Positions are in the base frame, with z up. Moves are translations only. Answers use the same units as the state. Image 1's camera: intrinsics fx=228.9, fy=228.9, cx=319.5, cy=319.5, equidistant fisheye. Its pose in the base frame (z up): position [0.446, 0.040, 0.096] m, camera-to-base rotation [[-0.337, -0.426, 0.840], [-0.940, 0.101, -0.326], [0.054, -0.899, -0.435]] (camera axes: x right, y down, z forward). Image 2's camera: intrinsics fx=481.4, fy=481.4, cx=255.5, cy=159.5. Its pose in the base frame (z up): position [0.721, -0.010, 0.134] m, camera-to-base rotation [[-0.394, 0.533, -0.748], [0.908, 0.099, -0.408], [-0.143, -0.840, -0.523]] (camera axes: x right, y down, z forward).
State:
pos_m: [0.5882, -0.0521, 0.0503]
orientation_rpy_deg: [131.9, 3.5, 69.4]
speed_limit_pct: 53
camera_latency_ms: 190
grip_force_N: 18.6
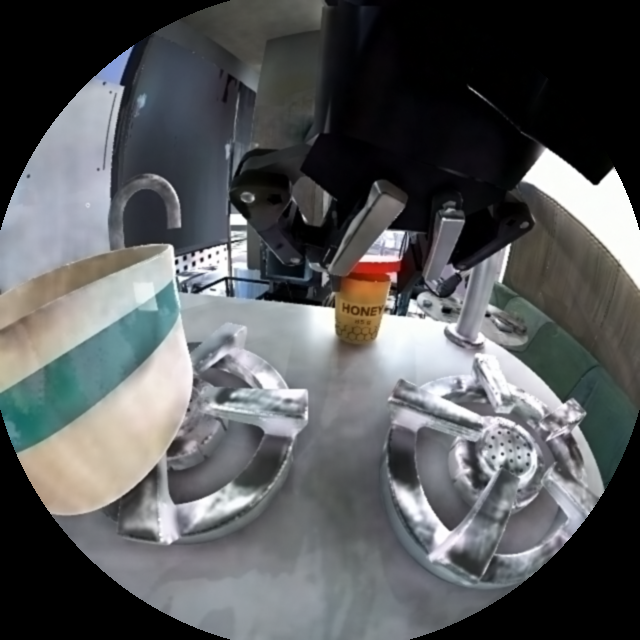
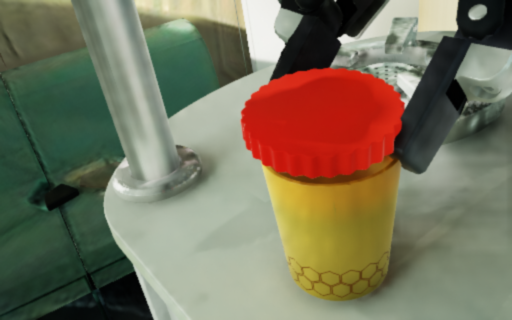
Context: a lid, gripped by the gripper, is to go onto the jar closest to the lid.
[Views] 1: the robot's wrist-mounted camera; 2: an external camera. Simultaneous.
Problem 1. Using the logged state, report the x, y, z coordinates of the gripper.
[0.5882, -0.0521, 0.0503]
